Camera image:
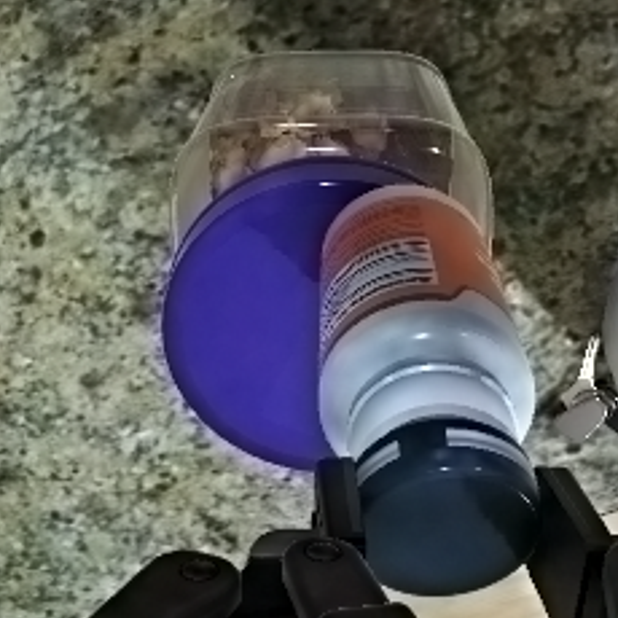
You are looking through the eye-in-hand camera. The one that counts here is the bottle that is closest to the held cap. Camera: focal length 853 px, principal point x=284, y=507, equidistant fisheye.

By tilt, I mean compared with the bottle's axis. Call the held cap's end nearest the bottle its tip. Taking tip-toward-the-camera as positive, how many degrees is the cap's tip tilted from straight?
4.6 degrees
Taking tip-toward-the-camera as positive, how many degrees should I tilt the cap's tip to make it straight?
-4.6 degrees
